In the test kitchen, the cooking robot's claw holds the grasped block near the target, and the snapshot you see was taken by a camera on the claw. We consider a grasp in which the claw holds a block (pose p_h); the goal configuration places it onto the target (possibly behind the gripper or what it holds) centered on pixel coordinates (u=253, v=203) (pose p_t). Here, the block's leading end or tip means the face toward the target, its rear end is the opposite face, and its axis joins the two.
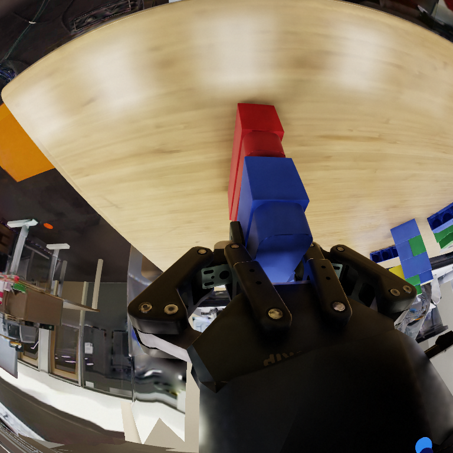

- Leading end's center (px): (255, 219)
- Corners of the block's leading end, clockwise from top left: (244, 156), (292, 157), (261, 256), (232, 257)
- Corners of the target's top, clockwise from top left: (246, 149), (289, 151), (257, 235), (231, 235)
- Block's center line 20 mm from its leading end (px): (258, 240)
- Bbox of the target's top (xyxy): [231, 149, 289, 235]
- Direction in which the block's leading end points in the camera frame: [-0.06, -0.80, 0.60]
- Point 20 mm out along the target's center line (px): (256, 224)
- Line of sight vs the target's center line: 56°
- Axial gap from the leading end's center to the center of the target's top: 16.1 mm
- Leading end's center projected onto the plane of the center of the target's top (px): (253, 203)
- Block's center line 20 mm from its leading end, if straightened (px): (258, 241)
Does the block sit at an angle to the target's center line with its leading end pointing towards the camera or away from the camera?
Away
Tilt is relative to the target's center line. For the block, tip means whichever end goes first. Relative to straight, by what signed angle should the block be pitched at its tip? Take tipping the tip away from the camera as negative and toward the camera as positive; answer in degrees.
+8°
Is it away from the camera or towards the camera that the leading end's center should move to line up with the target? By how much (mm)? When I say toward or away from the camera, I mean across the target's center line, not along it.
0.1 mm away
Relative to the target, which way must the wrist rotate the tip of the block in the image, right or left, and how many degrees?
Right, 2 degrees
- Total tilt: 8°
